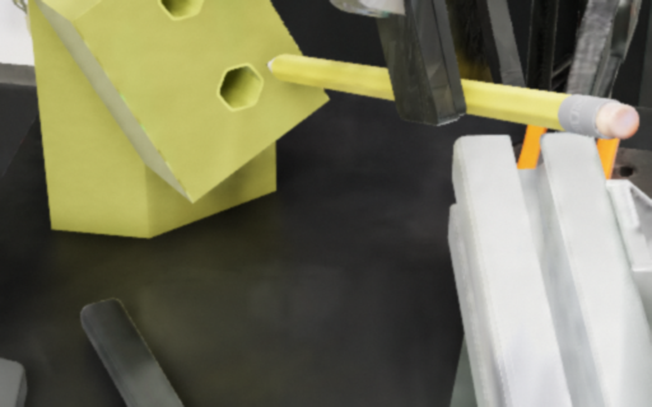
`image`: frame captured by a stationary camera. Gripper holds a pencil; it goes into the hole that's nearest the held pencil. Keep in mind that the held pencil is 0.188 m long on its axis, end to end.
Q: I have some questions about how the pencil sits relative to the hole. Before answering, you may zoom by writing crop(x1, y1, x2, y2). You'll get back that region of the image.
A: crop(190, 0, 330, 140)
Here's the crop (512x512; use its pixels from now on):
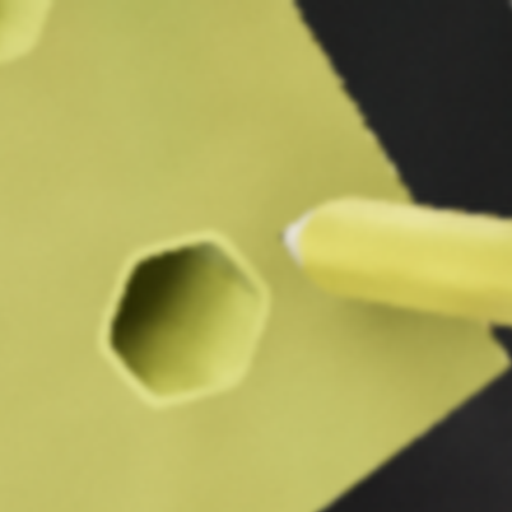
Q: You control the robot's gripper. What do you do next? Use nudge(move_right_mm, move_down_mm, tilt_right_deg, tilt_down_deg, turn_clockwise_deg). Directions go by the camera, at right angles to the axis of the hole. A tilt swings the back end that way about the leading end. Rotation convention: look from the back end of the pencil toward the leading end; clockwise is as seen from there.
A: nudge(-7.9, 5.6, 2, 11, 0)
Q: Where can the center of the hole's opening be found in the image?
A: (185, 319)
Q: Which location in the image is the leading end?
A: (282, 236)
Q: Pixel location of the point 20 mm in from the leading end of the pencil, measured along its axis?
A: (380, 252)
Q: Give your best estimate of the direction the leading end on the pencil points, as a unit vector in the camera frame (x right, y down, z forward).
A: [-0.38, -0.12, 0.92]
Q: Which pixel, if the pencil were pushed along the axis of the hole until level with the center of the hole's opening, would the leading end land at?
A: (281, 235)
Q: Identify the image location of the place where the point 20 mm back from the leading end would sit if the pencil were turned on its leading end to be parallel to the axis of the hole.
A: (390, 302)
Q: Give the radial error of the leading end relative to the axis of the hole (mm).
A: 9.7
